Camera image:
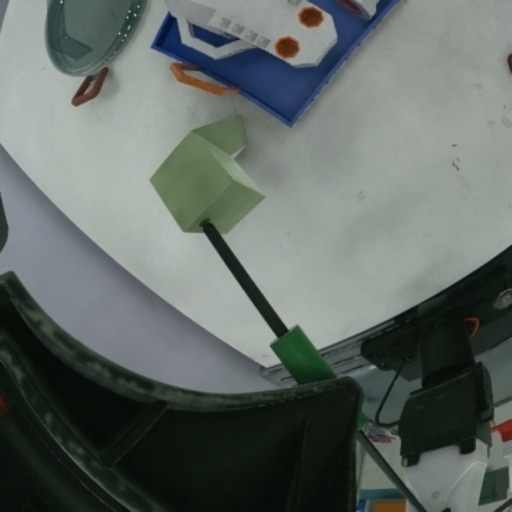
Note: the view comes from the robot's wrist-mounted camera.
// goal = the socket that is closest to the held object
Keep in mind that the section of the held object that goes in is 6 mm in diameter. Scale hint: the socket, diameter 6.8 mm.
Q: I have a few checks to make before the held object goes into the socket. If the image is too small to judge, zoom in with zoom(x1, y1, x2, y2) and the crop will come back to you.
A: zoom(160, 180, 260, 280)
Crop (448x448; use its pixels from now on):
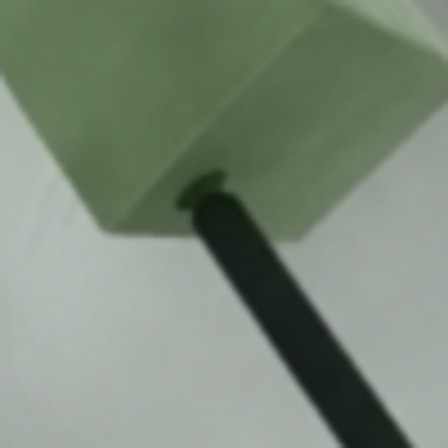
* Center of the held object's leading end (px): [204, 196]
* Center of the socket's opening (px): [201, 190]
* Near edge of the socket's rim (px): [194, 180]
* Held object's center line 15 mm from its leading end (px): [279, 306]
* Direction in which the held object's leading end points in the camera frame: [-0.58, -0.79, 0.23]
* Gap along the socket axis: 2 mm
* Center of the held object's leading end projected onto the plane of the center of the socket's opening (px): [194, 183]
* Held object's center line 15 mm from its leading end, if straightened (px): [284, 305]
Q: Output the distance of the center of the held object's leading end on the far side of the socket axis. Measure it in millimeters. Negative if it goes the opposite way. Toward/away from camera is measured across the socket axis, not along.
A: -3
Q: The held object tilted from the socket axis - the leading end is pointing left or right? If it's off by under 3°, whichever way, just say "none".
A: none
